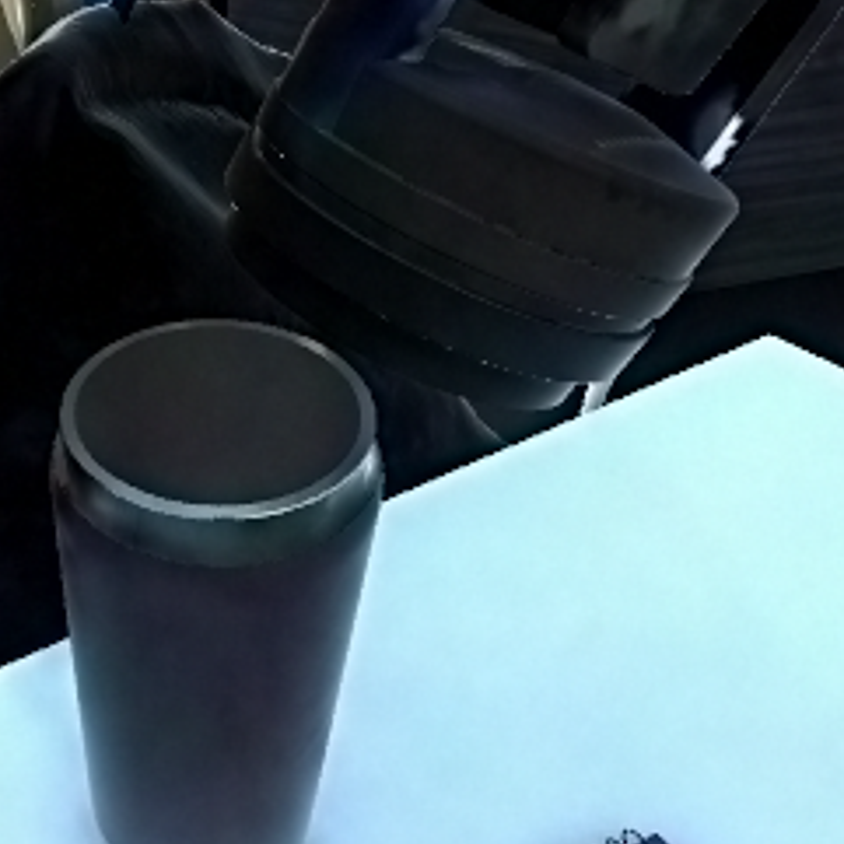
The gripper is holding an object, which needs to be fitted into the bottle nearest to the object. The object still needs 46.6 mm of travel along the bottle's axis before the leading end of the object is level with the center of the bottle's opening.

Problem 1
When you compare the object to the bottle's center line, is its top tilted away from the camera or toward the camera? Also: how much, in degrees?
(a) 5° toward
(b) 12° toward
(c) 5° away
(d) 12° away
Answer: d
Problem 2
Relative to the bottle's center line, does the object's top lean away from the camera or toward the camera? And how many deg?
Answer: 12° away
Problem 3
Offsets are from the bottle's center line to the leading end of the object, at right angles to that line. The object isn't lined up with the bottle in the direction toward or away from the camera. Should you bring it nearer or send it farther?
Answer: Farther
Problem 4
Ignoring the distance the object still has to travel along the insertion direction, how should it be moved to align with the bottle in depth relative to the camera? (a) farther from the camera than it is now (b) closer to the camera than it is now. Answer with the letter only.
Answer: a
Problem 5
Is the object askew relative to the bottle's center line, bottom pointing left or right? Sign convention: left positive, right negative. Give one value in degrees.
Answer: 22
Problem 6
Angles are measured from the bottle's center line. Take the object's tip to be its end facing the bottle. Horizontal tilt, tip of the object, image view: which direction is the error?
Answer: Left
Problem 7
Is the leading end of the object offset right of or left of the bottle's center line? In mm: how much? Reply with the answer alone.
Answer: 34.4 mm right
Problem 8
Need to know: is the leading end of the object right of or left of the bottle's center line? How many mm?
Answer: 34.4 mm right
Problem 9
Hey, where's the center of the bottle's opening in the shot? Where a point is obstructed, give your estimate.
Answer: (213, 405)
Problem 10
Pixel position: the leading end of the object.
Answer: (391, 296)
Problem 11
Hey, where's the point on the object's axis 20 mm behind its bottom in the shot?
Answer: (453, 199)
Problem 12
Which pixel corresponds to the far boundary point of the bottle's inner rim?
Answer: (229, 326)
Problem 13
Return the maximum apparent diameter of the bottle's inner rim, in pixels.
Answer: 288
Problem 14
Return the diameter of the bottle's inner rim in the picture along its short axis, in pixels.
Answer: 179
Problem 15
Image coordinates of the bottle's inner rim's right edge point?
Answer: (362, 419)
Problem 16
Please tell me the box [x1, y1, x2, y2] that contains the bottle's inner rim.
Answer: [73, 326, 361, 505]
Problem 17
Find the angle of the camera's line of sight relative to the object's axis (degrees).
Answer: 73
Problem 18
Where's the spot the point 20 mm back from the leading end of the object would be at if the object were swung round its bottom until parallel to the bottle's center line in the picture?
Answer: (410, 198)
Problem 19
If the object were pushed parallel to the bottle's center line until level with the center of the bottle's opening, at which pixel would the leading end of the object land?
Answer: (357, 473)
